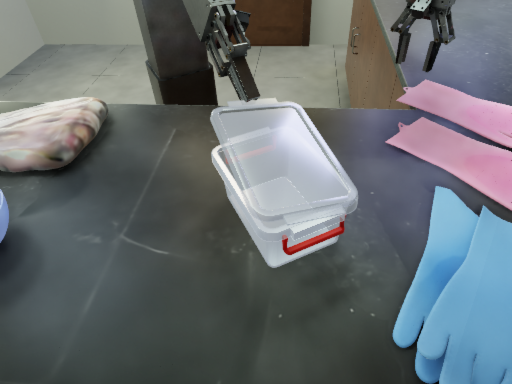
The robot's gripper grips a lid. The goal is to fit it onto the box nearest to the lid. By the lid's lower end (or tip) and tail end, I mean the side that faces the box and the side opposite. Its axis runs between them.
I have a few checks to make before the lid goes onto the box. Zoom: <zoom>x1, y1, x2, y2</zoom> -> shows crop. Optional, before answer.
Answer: <zoom>120, 30, 380, 290</zoom>
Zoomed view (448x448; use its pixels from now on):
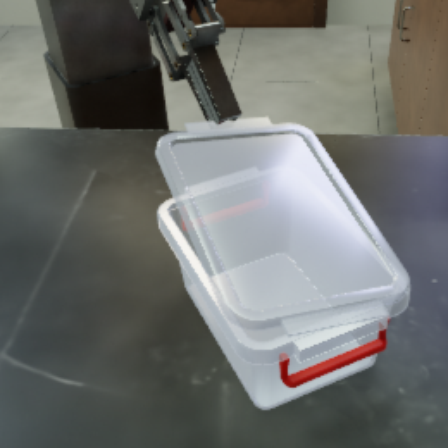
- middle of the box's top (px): (274, 243)
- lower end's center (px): (274, 214)
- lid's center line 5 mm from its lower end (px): (276, 210)
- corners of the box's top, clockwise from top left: (147, 197), (287, 155), (429, 299), (254, 369)
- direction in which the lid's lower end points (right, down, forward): [-0.17, 0.65, 0.74]
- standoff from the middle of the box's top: 26.9 mm
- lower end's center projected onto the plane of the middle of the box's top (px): (274, 241)
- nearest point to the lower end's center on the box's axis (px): (273, 216)
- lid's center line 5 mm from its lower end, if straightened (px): (274, 209)

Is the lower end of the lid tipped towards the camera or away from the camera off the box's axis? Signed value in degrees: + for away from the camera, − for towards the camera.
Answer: 4.9

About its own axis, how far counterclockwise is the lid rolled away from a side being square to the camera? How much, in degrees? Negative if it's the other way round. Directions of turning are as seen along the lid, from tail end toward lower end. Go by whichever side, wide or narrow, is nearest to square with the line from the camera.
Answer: 33.9

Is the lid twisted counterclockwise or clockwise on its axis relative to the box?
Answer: clockwise

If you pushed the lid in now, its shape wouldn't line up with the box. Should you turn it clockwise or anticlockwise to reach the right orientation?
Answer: Turn it anticlockwise.

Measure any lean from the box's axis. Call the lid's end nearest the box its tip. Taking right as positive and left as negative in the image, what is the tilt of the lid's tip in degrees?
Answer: -12.6°

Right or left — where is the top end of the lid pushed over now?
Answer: It is pushed over to the right.

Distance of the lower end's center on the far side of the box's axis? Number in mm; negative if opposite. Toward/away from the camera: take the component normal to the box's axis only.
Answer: 2.4
